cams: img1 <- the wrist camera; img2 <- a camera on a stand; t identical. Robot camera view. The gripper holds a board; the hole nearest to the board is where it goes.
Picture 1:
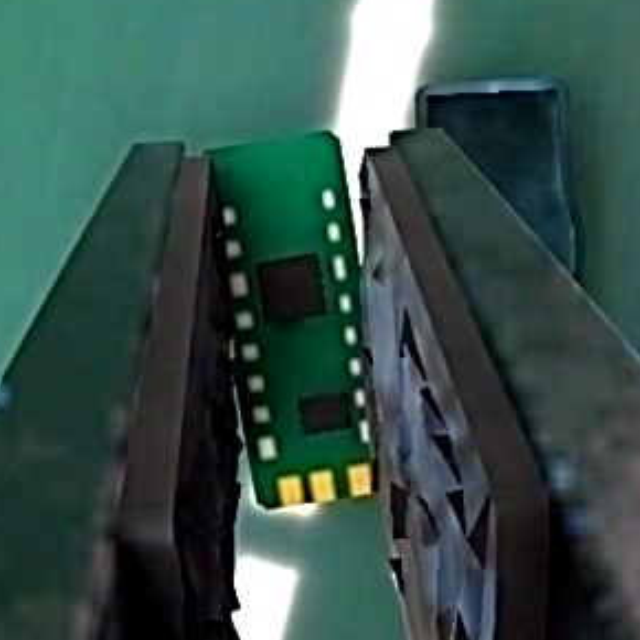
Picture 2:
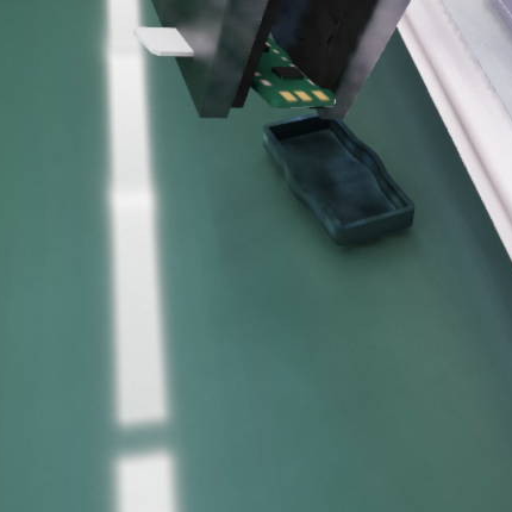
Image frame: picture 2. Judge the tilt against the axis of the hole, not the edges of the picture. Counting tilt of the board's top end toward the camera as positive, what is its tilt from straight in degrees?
-8°

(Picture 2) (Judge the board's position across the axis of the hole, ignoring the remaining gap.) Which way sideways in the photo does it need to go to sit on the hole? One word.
right

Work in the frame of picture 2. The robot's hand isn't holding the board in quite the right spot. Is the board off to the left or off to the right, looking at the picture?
It's off to the left.

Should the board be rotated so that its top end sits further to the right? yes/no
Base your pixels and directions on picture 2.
no

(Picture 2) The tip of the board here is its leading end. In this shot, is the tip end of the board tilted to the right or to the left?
It's tilted to the left.

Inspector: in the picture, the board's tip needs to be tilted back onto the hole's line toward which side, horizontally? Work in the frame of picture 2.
Right

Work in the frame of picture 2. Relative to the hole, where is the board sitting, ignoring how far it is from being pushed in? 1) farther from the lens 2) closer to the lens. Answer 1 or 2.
2

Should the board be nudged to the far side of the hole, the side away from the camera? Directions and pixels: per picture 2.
Yes
